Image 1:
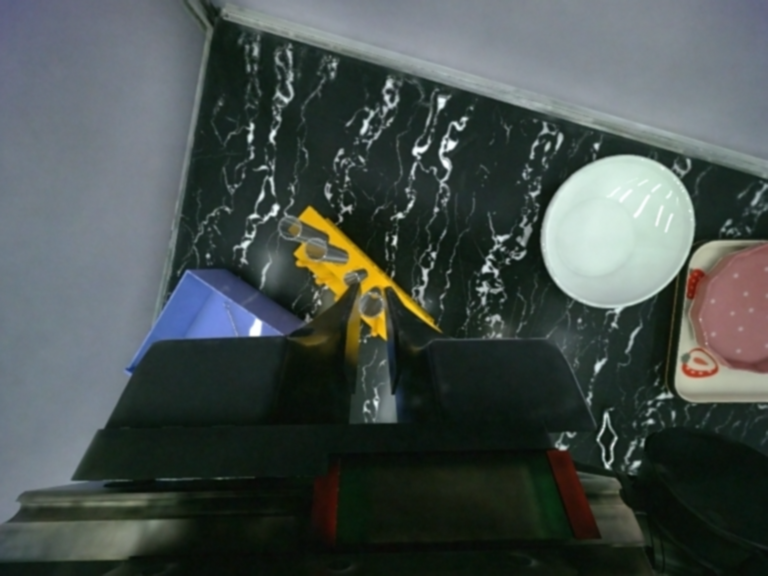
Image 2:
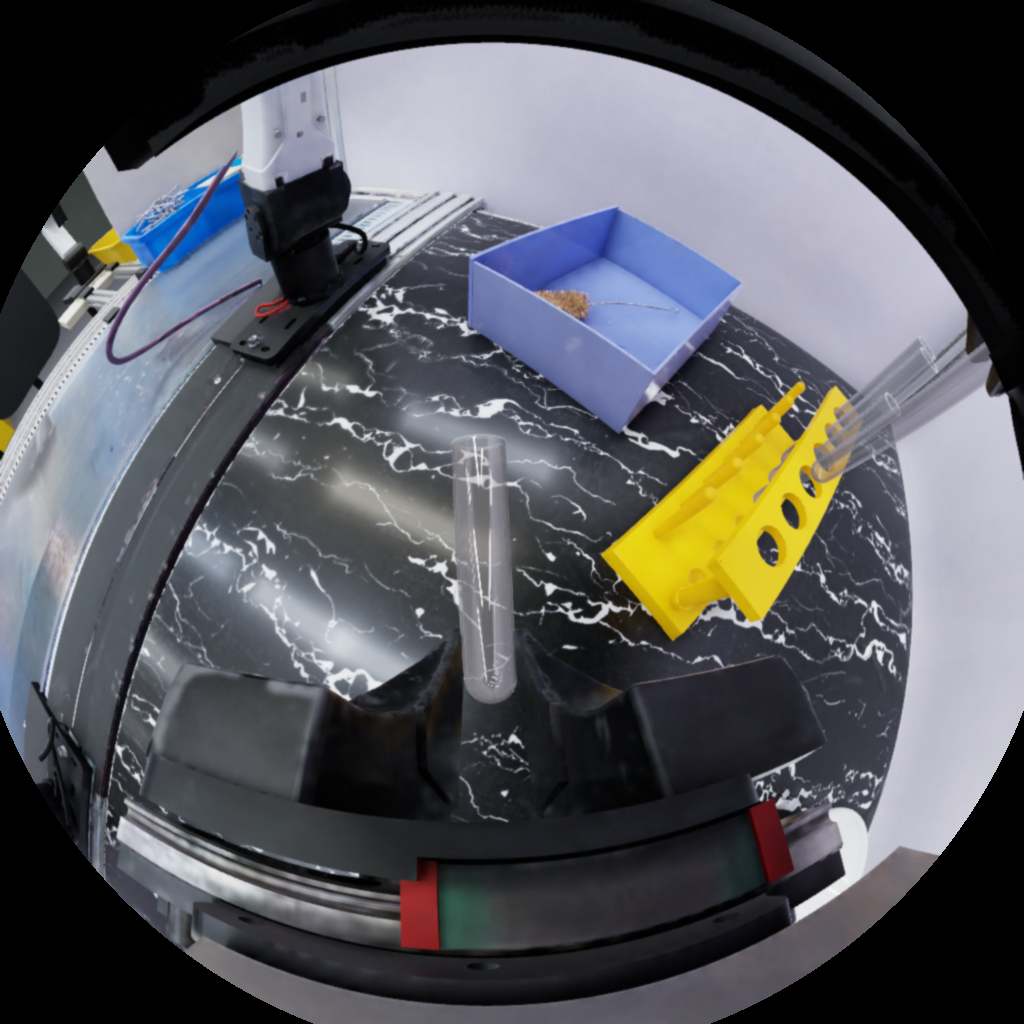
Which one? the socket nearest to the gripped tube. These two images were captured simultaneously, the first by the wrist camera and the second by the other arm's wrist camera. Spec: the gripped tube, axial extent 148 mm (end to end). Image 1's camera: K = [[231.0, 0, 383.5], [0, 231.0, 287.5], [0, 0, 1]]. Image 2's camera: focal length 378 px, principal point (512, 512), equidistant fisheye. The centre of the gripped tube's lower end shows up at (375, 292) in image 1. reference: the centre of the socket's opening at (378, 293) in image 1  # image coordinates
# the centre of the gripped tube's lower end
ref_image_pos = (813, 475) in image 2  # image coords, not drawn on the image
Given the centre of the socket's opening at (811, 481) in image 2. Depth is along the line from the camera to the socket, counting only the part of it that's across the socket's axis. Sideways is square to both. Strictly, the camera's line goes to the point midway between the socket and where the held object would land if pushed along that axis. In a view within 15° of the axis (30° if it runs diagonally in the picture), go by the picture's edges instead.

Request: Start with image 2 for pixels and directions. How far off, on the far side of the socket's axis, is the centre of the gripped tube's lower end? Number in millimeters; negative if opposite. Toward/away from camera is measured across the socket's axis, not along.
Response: 2.9

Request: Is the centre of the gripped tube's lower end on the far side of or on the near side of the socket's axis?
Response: far side

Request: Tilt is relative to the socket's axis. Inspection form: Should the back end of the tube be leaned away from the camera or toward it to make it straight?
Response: The back end should be leaned 3° toward the camera.

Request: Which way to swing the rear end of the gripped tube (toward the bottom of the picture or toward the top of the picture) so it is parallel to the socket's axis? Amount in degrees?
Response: 4 degrees up

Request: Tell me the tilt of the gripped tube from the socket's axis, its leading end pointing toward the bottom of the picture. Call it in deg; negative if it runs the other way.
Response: -4
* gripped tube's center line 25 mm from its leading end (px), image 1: (375, 293)
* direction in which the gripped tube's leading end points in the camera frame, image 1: [-0.02, -0.03, 1.00]
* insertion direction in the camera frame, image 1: [0.01, -0.10, 0.99]
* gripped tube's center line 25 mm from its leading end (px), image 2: (842, 458)
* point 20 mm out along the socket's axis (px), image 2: (833, 466)
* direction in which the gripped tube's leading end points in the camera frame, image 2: [-0.16, 0.32, 0.93]
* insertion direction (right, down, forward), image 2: [-0.09, 0.36, 0.93]
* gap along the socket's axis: 1.7 mm
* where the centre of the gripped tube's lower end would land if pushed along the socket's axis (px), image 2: (811, 476)
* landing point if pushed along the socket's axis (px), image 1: (375, 292)

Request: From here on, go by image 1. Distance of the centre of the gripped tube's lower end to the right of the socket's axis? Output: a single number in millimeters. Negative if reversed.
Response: -3.4

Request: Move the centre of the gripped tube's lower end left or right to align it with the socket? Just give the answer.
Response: right
